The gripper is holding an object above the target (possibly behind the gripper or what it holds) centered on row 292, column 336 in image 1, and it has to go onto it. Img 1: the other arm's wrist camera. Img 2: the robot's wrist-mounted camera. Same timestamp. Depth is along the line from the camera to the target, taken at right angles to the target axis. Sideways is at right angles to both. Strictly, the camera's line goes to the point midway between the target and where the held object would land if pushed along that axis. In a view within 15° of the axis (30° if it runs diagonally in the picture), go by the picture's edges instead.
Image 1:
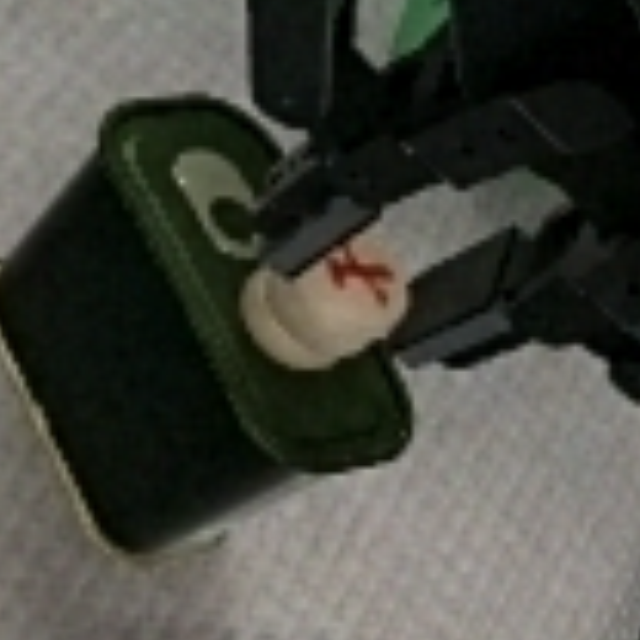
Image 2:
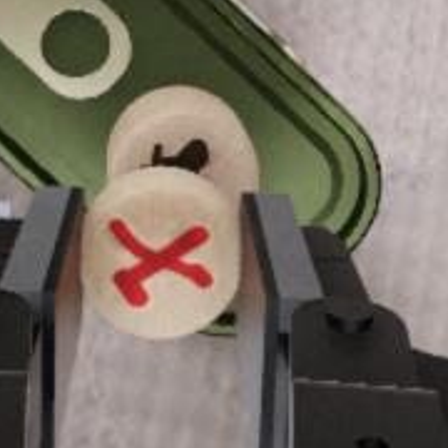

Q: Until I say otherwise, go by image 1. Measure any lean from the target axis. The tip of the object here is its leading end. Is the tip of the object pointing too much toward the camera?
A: No

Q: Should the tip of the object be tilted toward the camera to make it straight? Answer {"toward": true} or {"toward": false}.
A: {"toward": true}

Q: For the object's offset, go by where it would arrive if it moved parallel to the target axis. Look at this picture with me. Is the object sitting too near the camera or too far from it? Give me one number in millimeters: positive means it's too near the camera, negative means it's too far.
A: +7.1 mm

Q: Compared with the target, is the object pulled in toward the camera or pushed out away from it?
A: Pulled in

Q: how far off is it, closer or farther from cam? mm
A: closer, 7.1 mm
